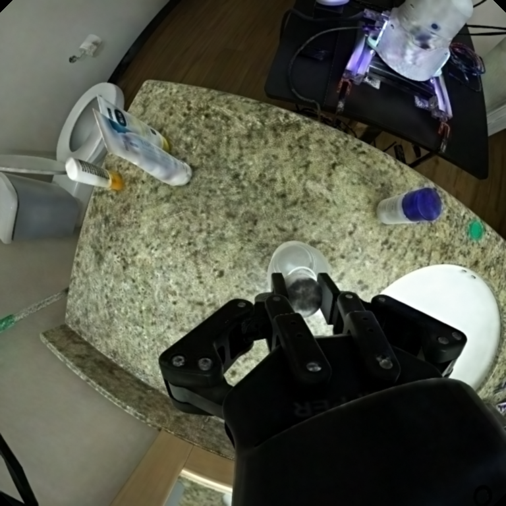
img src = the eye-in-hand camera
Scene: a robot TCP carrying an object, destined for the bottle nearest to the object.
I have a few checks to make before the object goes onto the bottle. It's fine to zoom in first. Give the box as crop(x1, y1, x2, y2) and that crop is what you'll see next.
crop(240, 220, 340, 320)
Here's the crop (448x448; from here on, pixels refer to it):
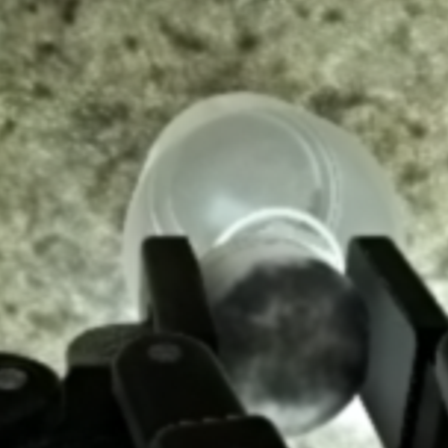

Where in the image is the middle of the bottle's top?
(285, 300)

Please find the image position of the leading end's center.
(258, 317)

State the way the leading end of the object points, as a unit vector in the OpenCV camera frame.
[0.01, -0.08, 1.00]

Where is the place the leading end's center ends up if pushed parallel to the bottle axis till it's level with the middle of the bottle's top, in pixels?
(255, 303)

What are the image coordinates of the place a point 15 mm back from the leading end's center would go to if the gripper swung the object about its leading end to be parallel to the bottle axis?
(264, 339)

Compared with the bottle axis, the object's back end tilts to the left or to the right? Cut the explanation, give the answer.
right

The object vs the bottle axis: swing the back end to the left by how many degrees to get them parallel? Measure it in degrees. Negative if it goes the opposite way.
7
